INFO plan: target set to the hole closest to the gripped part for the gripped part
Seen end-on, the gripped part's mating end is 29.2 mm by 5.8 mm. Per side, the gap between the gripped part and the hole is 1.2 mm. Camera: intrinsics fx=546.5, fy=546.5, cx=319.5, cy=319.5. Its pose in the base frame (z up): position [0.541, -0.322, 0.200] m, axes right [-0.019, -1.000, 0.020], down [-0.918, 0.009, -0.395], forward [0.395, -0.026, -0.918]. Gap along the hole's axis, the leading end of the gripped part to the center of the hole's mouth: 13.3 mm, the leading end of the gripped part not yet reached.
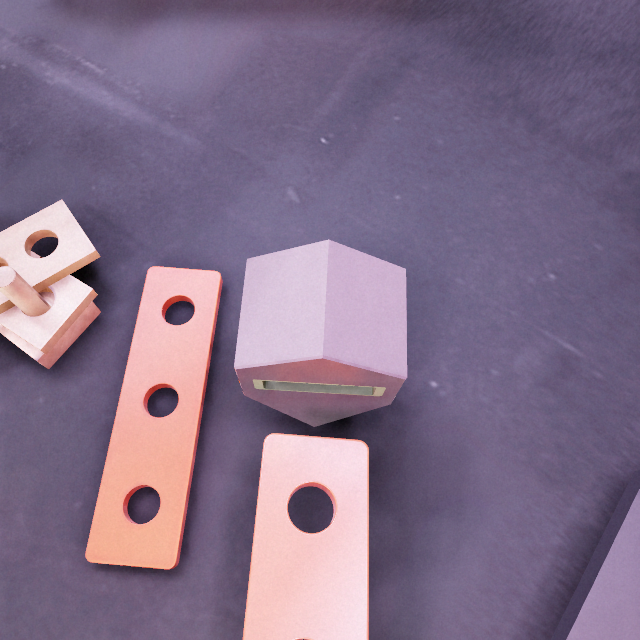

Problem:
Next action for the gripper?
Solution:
Swing the gripped part's tail end 3.5 degrees farther from the camera, pivoting on its leading end. Turn it 2.6 degrees counterclockwise, as seen from its tail end. Shift the gripped part 4 mm closer to the camera. Then slide it straight in.

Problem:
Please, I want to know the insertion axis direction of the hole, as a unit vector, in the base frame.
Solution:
[1.00, -0.07, 0.00]

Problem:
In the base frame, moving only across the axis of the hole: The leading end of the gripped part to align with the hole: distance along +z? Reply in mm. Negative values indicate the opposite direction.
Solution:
4

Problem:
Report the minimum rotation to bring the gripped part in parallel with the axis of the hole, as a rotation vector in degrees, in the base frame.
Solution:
[0, -4, 0]

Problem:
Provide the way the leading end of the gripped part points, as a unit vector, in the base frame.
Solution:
[1.00, -0.07, -0.06]
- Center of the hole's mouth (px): [319, 388]
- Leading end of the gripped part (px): [316, 438]
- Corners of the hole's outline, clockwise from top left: [262, 380], [376, 387], [373, 395], [263, 388]
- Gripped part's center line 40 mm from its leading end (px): [307, 599]
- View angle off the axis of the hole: 73.8 degrees
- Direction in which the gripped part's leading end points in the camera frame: [0.05, -0.89, 0.45]
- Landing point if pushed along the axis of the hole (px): [318, 392]
